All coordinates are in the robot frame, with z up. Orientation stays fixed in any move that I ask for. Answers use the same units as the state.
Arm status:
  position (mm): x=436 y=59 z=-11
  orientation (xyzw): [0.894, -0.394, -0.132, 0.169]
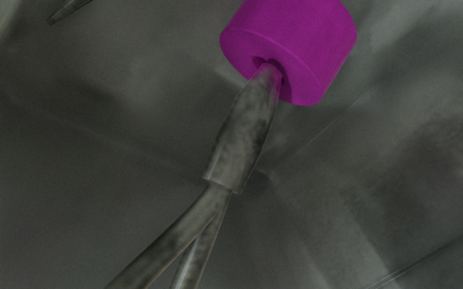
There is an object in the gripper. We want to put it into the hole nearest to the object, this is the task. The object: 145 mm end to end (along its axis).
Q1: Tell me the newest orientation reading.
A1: [0.894, -0.394, -0.132, 0.169]
